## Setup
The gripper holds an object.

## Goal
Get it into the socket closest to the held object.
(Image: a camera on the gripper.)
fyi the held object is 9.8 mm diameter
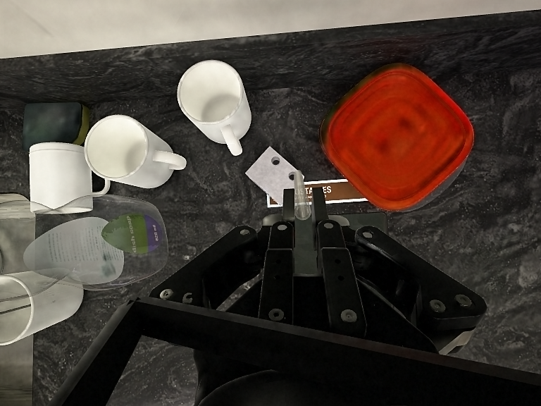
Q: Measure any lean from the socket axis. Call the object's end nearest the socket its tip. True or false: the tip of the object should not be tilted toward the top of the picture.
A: True
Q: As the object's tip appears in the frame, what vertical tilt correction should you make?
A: Tip tilted down
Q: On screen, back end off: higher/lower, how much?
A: Lower, 17°
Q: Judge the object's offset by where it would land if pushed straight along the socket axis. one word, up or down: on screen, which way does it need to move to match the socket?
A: down
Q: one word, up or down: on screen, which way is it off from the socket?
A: up
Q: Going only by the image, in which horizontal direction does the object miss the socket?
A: Rightward
